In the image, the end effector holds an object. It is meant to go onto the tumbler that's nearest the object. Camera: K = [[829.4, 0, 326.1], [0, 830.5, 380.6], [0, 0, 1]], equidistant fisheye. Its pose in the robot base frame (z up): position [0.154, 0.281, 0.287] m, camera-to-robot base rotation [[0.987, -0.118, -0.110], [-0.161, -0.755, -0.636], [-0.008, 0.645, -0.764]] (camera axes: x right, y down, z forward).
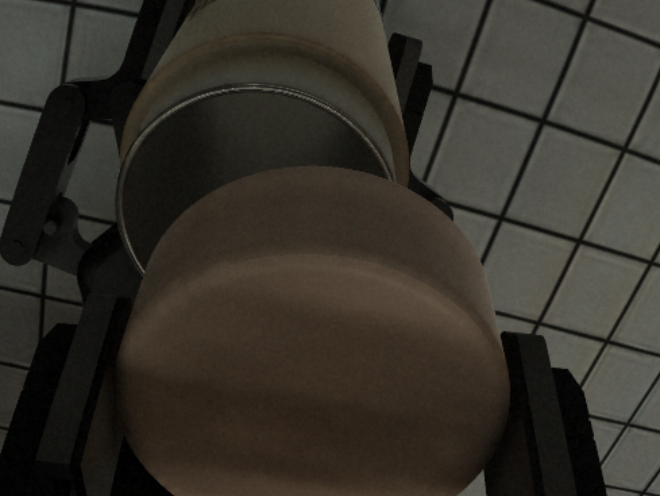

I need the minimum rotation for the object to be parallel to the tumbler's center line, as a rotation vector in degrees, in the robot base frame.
[-1, 1, 0]
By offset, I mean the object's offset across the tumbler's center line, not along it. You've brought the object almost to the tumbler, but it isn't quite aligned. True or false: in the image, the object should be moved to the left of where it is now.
True
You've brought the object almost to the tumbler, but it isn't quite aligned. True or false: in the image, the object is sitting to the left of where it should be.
False
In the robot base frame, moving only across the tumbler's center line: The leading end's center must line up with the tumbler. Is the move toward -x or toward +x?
-x
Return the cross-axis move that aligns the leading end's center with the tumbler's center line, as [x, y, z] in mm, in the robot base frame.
[-10.4, 11.3, 0.0]
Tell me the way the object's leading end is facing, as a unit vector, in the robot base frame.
[0.02, 0.02, -1.00]
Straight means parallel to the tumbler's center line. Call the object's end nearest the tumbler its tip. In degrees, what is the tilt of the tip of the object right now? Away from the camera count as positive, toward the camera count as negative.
-2°
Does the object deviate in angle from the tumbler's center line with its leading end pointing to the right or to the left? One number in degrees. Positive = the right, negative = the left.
1
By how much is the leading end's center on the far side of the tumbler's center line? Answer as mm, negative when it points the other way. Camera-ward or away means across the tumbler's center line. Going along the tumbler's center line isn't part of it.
8.1
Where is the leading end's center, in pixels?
[315, 322]
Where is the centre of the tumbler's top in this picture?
[255, 218]
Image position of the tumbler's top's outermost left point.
[112, 208]
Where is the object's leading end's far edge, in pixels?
[300, 444]
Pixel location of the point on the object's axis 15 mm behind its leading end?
[312, 377]
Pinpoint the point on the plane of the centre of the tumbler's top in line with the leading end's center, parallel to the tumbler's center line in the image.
[317, 259]
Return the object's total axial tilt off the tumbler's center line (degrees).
2
